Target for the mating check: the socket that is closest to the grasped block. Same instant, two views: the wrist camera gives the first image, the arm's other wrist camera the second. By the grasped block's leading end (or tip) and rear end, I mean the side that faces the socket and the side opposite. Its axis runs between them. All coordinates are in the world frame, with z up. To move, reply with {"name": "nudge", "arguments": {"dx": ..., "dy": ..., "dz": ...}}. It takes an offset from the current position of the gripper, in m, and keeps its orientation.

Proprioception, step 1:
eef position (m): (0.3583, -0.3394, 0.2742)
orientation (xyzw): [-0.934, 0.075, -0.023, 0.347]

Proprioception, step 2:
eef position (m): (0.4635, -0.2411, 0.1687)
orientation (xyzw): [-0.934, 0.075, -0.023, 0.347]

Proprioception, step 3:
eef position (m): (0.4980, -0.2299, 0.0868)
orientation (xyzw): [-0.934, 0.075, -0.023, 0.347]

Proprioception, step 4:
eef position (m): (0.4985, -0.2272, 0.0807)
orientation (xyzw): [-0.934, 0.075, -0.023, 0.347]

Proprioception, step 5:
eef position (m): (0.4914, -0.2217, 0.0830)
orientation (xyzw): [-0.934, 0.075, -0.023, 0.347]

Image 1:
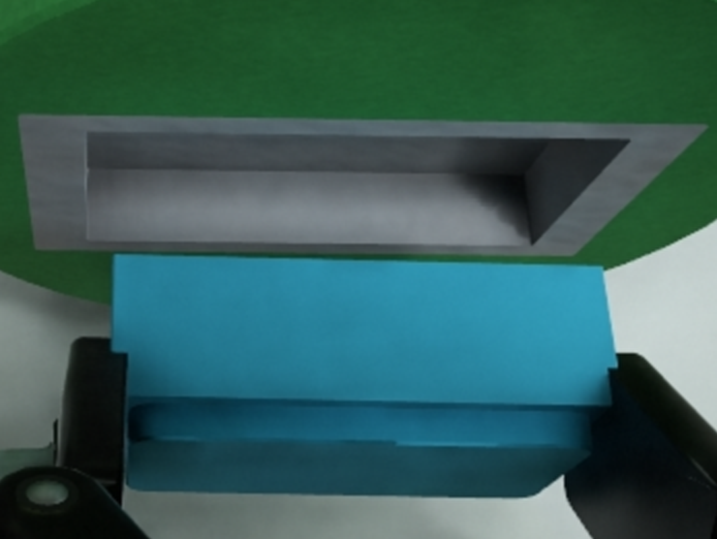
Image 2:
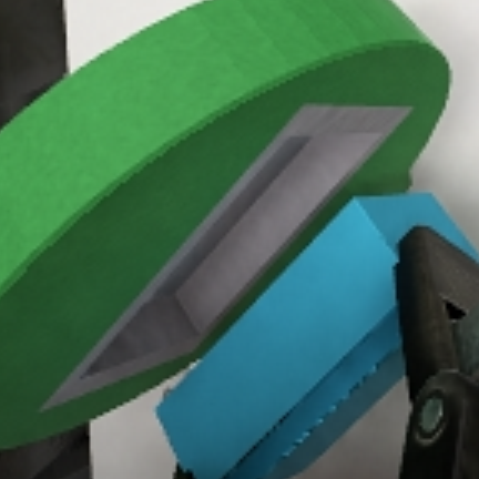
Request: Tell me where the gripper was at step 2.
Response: (0.4635, -0.2411, 0.1687)

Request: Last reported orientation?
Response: [-0.934, 0.075, -0.023, 0.347]
